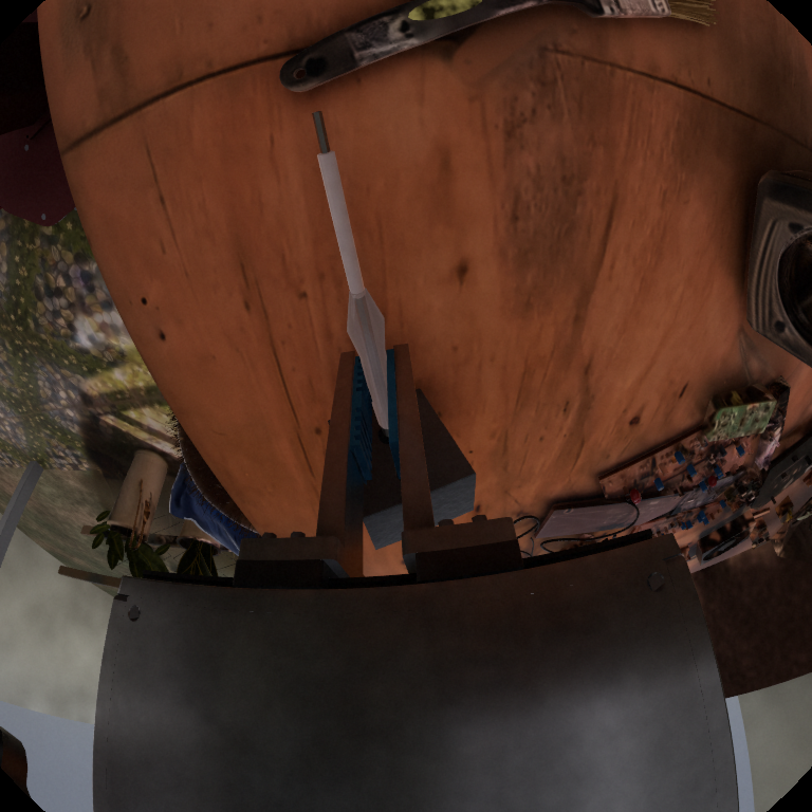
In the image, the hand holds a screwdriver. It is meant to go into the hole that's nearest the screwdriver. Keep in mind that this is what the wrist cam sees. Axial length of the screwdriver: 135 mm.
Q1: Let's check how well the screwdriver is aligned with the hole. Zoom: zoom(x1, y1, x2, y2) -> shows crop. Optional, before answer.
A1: zoom(330, 370, 440, 480)
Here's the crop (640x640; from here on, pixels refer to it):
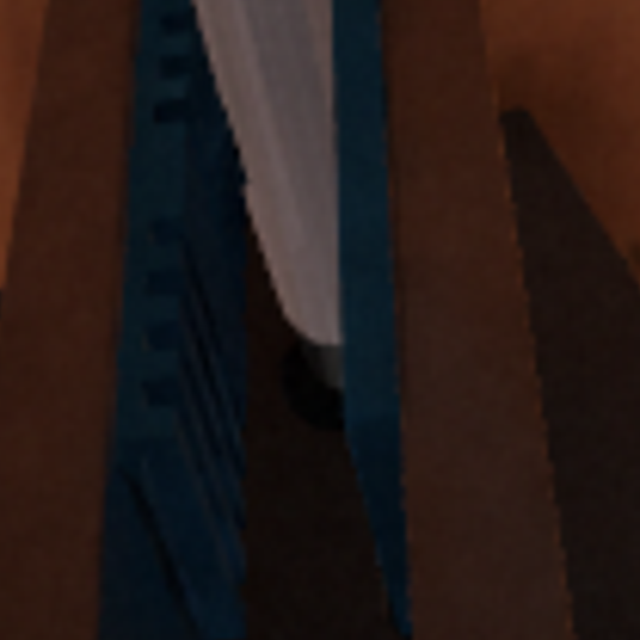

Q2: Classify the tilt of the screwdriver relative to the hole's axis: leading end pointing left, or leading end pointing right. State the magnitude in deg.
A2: right, 1.6 degrees

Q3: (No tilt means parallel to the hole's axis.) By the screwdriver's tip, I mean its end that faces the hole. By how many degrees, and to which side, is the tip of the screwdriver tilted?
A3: 1.6° to the right

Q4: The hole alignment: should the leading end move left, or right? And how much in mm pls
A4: left, 0.6 mm

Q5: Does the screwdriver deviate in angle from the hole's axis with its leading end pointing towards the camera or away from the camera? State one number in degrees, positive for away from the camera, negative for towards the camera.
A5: 5.5

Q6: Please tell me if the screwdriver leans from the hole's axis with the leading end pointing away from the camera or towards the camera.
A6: away
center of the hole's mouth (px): (356, 371)
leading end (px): (360, 350)
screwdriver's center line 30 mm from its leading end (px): (297, 100)
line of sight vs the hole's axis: 42.1 degrees
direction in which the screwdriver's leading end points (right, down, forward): [0.12, 0.64, 0.76]
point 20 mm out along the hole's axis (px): (320, 196)
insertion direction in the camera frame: [0.11, 0.71, 0.70]
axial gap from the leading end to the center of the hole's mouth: 2.8 mm
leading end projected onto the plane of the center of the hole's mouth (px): (364, 373)
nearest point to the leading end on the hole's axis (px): (352, 348)
